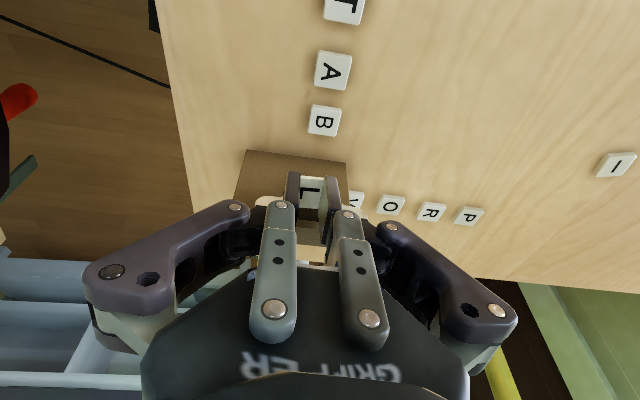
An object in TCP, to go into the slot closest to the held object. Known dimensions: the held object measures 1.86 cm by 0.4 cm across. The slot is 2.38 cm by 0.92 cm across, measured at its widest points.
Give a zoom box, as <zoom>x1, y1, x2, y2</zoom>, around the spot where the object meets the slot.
<zoom>250, 170, 350, 270</zoom>
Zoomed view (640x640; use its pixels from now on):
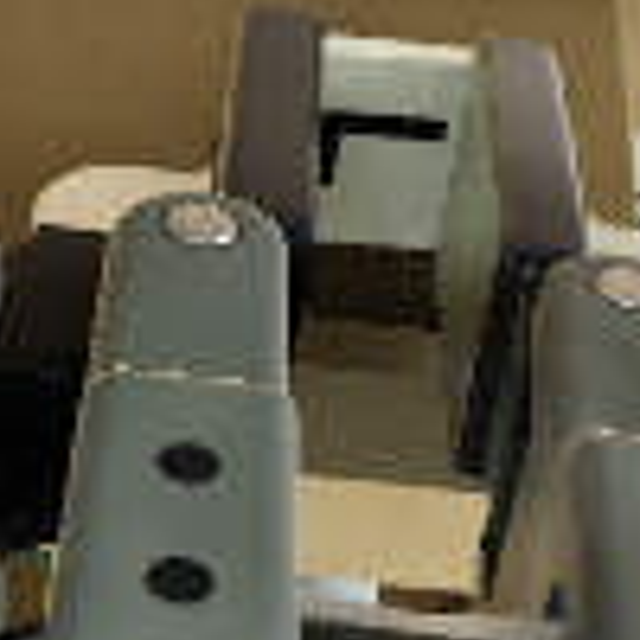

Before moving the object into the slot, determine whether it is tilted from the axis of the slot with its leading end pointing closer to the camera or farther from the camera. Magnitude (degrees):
Closer, 20 deg

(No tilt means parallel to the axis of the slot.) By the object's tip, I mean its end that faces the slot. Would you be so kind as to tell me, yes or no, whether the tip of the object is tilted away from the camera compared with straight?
No

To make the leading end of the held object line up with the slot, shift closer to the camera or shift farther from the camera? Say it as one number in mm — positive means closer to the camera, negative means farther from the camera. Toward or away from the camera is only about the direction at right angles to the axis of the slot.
3.5

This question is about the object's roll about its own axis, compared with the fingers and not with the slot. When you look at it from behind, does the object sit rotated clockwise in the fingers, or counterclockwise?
counterclockwise

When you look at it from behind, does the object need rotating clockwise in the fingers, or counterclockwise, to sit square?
clockwise

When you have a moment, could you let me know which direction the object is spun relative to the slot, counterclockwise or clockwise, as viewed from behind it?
Counterclockwise

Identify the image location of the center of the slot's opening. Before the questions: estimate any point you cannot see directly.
(400, 288)

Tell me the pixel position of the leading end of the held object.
(358, 236)

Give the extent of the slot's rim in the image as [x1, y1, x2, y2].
[265, 235, 530, 341]

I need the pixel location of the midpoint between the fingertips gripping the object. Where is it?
(380, 126)

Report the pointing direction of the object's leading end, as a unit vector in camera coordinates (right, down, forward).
[-0.18, 0.89, 0.42]

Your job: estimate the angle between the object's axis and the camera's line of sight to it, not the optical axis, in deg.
64 deg

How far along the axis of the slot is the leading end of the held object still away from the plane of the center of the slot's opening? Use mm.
1.9 mm

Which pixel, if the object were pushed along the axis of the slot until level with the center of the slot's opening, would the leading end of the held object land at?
(356, 250)
